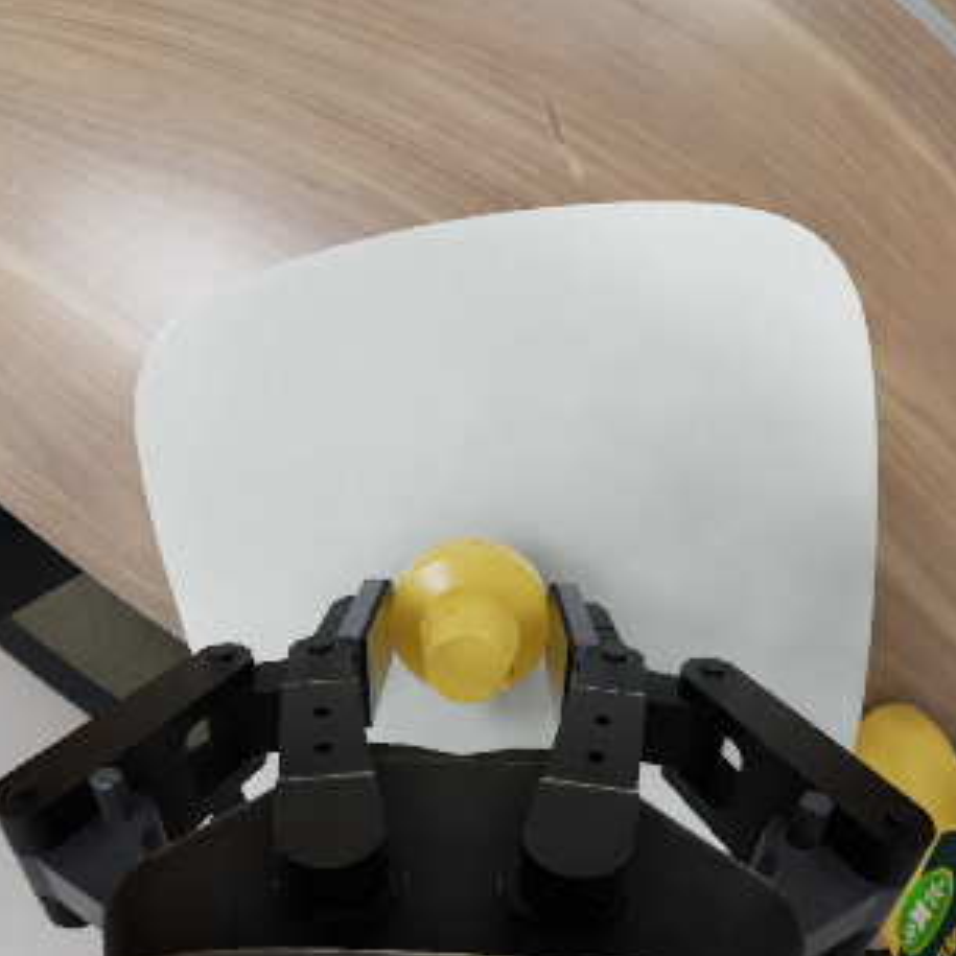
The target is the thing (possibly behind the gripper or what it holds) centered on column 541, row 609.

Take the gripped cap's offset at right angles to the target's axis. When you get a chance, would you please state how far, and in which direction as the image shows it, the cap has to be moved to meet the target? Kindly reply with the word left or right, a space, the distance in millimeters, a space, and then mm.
right 19 mm

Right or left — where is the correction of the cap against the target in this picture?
Right

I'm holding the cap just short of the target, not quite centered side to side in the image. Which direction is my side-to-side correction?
Rightward.

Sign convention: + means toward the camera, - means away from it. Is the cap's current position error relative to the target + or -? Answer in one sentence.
The error is +.

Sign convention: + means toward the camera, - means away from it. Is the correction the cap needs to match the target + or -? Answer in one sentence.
The correction is -.

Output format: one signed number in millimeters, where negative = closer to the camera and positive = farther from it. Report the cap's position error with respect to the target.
-4
